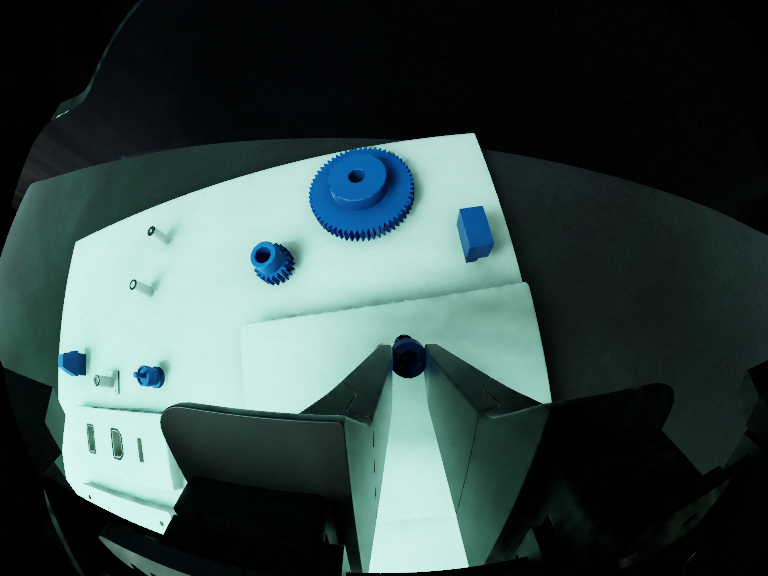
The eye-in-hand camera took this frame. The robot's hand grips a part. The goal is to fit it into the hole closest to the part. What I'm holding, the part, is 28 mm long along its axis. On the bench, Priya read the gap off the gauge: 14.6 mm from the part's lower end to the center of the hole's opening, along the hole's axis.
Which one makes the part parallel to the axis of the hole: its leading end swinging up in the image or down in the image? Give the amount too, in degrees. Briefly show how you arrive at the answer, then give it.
Leading end at (403, 343)
20 mm back along its center line: (407, 354)
If it were straight, that would be at (401, 336)
The difference has a component of 17.7 px down in the image
At about 2.77 px/mm, that's 17.7 / 2.77 = 6.4 mm
Its back end leans asin(6.4 / 20) = 19° that way, so its leading end points up in the image
=> Down, 19°
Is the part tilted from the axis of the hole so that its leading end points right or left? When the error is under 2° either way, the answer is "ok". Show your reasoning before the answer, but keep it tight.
Leading end at (403, 343)
20 mm back along its center line: (407, 354)
If it were straight, that would be at (401, 336)
The difference has a component of 5.8 px right
At about 2.8 px/mm, that's 5.8 / 2.8 = 2.1 mm
Its back end leans asin(2.1 / 20) = 6° that way, so its leading end points left
=> Left
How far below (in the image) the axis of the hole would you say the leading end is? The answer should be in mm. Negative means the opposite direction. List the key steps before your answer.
Leading end at (403, 343), hole at (384, 351)
Gap along the axis ≈ 14.6 mm
Pushed straight in, it lands at (405, 347)
Its miss has a component of 4.1 px up in the image
Scale that way ≈ 2.14 px/mm
Offset = 4.1 / 2.14 = 1.9 mm
=> -1.9
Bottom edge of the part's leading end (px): (403, 353)
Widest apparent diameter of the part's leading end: 20 px
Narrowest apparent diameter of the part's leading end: 19 px
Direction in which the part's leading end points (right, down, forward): [0.00, -0.03, 1.00]
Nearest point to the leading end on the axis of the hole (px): (380, 348)
